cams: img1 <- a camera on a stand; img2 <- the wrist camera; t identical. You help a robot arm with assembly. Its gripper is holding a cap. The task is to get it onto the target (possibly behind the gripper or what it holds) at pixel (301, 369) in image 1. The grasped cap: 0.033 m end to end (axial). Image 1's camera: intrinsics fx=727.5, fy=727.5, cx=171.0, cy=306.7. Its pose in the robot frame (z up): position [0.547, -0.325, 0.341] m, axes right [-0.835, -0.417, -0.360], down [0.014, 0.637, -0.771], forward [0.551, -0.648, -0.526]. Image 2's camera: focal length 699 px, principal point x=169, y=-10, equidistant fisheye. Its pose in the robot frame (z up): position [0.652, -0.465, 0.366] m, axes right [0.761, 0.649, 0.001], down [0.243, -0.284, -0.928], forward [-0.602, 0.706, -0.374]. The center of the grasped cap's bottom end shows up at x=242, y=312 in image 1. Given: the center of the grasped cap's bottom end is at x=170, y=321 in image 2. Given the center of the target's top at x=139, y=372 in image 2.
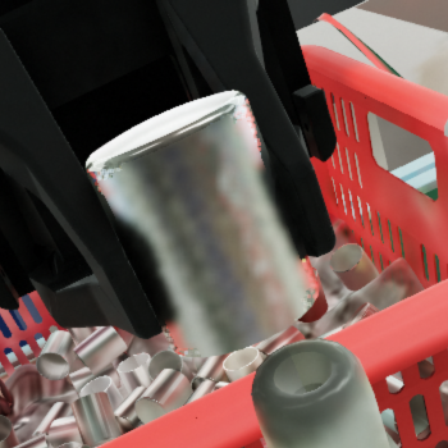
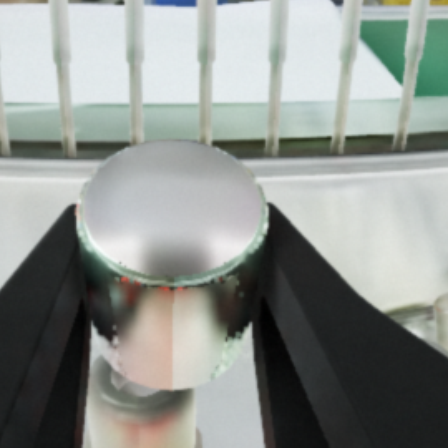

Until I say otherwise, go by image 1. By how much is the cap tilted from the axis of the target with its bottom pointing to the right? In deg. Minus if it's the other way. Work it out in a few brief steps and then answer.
Bottom at x=242, y=312
30 mm back along its center line: x=167, y=138
If it were straight, that would be at x=175, y=146
The difference has a component of 6.2 px to the left
At about 7.04 px/mm, that's 6.2 / 7.04 = 0.9 mm
Its top leans asin(0.9 / 30) = 2° that way, so its bottom points to the right
So: 2
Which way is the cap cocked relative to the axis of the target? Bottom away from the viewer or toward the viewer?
toward
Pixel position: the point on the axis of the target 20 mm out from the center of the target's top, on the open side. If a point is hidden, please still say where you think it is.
x=267, y=276
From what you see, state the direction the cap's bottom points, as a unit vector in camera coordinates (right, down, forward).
[0.40, 0.85, 0.34]
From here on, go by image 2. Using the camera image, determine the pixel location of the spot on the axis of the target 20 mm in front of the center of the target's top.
x=135, y=301
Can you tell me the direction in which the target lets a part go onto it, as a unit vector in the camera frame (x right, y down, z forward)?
[0.00, 0.93, 0.37]
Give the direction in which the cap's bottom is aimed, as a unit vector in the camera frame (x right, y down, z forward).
[0.00, 0.83, 0.56]
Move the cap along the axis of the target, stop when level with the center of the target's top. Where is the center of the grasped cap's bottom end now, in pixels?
x=170, y=375
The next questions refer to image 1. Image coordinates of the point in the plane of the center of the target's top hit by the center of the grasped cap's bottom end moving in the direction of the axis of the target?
x=270, y=381
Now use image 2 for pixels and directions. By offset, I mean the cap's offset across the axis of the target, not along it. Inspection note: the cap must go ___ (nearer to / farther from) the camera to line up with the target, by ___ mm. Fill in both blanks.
Farther from, 0.7 mm
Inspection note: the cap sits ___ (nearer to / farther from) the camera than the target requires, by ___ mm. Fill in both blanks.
Nearer to, 0.7 mm
